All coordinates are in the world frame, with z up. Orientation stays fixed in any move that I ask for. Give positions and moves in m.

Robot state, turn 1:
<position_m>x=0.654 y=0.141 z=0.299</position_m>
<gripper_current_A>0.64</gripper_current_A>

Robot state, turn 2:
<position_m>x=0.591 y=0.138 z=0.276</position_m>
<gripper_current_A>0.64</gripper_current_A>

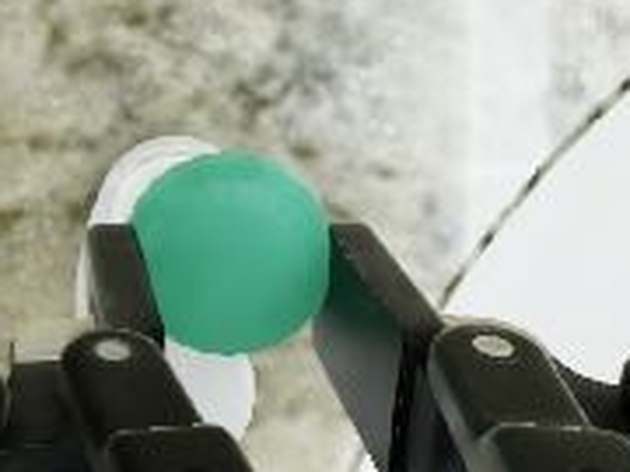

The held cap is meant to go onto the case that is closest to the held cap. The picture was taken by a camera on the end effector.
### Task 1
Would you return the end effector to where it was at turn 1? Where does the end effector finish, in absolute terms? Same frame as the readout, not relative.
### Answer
x=0.654 y=0.141 z=0.299
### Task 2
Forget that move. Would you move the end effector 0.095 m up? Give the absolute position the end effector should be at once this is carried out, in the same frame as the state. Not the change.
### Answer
x=0.591 y=0.138 z=0.371
